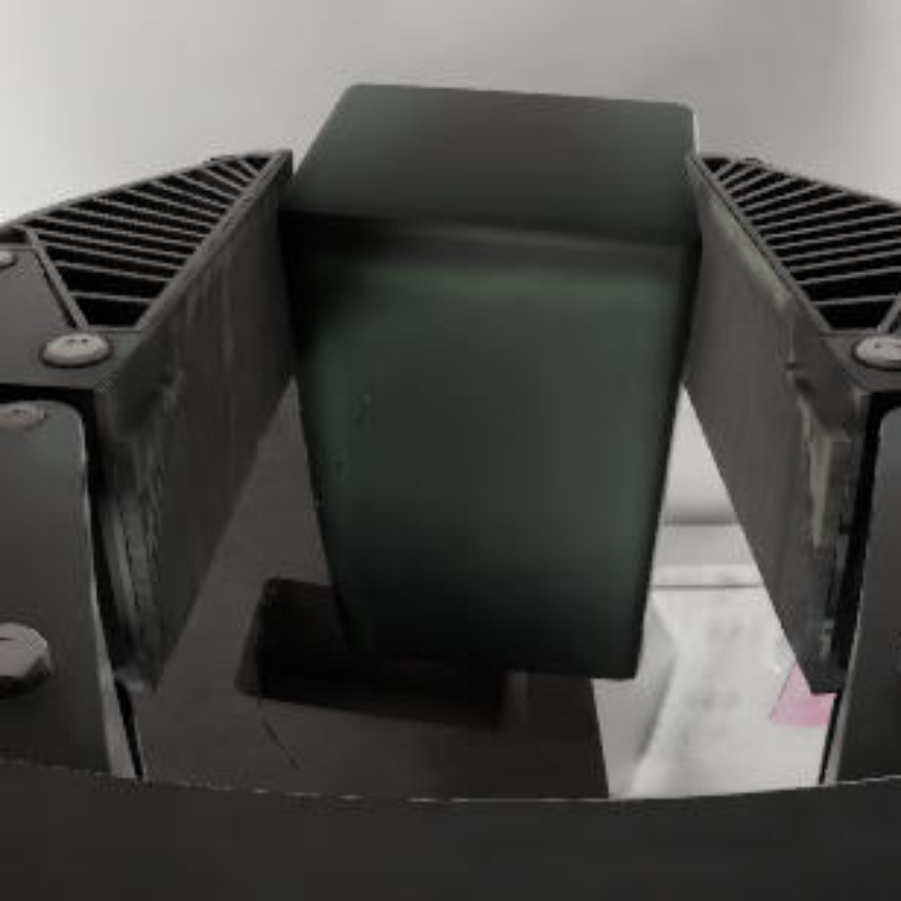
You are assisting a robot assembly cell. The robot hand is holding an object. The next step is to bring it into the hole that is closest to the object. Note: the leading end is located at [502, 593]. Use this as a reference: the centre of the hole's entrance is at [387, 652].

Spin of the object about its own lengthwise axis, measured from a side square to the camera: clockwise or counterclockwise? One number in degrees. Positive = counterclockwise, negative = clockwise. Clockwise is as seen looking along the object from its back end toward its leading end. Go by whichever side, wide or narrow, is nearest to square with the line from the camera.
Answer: -6.9

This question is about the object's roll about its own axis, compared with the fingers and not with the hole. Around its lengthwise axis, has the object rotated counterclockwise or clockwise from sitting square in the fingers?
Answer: clockwise

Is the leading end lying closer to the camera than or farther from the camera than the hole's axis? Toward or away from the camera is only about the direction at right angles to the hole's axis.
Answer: closer

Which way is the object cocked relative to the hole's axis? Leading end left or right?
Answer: right

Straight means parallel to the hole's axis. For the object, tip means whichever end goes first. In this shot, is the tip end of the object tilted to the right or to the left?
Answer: It's tilted to the right.

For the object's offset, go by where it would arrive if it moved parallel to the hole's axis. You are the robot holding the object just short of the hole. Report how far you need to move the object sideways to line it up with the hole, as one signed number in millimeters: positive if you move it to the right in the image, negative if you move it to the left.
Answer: -18 mm

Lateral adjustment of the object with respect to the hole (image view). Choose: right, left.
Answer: Left

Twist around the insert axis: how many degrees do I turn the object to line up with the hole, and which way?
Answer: 7.2°, counterclockwise

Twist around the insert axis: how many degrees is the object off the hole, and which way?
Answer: 7.2°, clockwise

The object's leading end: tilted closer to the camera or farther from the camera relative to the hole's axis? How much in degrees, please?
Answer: 18.3° farther

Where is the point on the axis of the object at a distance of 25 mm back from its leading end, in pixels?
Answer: [502, 498]

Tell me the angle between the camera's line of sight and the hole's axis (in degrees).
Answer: 50.8

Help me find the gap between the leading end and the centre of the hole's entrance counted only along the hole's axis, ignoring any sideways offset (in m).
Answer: 0.020

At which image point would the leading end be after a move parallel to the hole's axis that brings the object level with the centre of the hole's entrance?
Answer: [483, 678]
